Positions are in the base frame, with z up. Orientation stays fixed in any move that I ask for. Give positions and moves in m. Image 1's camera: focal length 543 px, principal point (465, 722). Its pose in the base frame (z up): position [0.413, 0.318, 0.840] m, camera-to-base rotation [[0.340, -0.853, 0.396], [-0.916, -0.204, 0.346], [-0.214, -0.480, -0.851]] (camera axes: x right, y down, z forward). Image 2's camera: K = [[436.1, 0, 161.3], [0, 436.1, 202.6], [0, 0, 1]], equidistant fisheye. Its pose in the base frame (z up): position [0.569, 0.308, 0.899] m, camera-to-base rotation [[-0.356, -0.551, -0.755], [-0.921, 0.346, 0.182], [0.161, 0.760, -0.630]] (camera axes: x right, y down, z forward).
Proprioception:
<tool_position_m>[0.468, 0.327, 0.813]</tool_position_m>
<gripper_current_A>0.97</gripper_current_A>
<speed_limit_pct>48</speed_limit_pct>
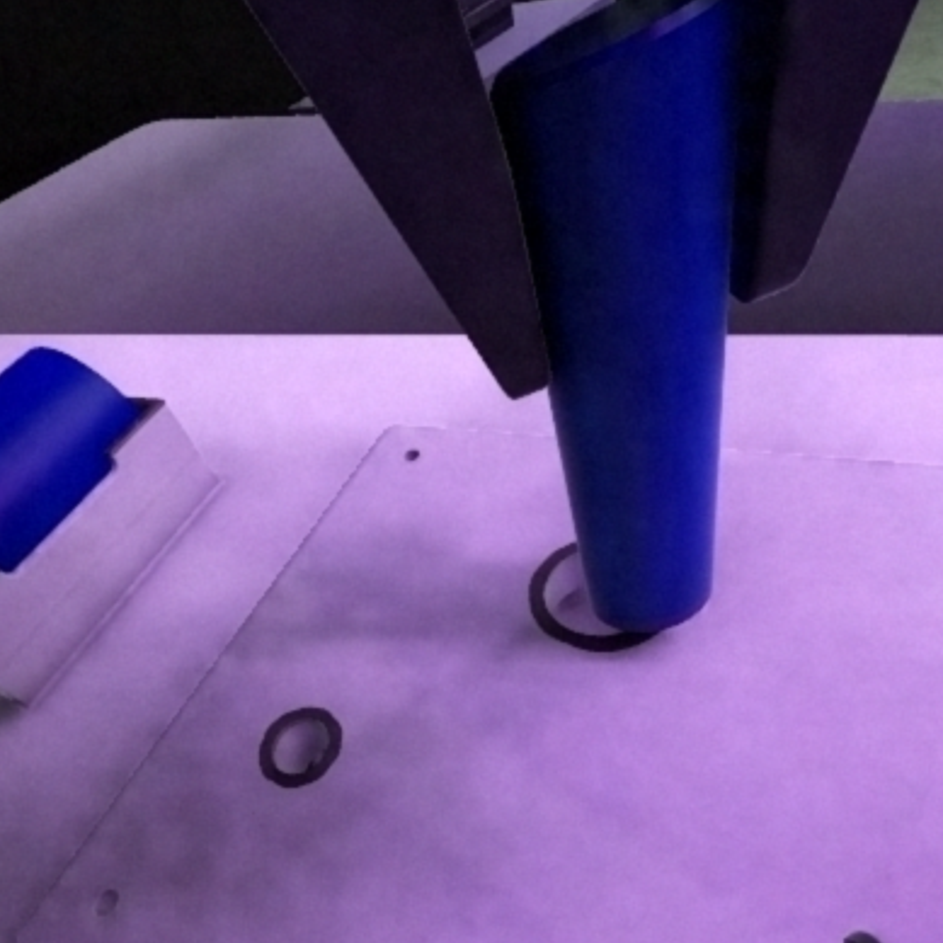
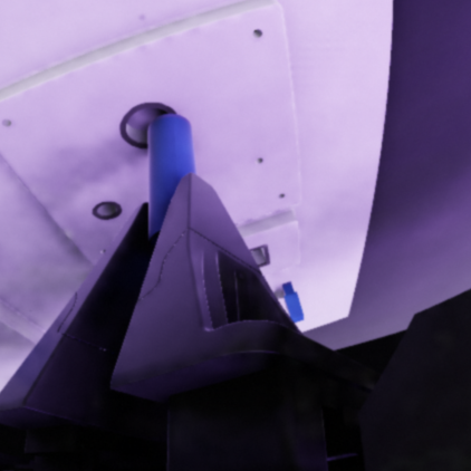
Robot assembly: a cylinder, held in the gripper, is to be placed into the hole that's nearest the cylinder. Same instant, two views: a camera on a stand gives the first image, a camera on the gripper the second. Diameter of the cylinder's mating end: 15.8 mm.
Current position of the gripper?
[0.468, 0.327, 0.813]
